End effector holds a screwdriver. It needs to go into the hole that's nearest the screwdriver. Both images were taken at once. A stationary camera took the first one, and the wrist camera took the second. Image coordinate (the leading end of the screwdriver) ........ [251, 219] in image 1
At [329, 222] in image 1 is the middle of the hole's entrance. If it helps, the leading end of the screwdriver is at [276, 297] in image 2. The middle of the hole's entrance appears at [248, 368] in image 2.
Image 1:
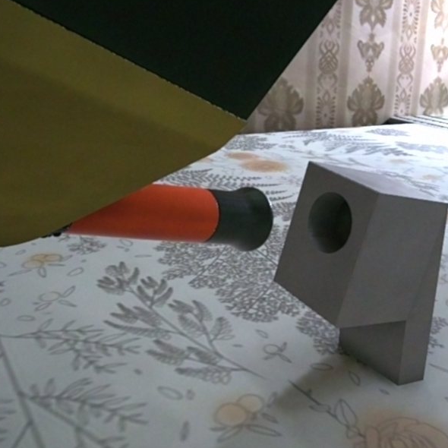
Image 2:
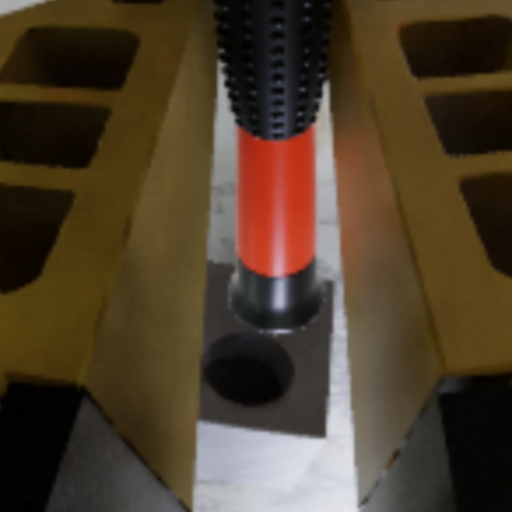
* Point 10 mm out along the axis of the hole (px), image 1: [302, 220]
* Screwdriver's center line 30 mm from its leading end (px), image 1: [149, 211]
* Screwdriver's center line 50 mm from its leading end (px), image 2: [275, 102]
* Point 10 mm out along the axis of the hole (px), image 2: [257, 345]
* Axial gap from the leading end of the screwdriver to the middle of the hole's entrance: 26 mm
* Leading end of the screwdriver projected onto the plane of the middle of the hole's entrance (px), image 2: [250, 364]
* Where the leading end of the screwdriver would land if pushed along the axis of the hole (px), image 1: [327, 225]
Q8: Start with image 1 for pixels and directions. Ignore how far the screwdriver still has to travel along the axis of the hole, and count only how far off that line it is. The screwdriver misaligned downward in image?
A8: Yes
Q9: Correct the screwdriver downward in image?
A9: No
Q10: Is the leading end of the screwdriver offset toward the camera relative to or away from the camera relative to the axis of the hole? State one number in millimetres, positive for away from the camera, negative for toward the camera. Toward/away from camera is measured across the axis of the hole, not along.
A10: 0
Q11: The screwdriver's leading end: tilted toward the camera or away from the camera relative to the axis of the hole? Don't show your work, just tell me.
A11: Away
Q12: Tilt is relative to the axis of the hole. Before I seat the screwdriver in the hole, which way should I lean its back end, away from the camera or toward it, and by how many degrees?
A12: Away from the camera, by 11 degrees.
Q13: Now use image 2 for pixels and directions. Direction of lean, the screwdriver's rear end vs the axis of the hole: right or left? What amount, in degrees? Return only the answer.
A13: Left, 10°
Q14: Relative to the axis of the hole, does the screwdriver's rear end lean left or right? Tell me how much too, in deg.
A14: Left, 10°
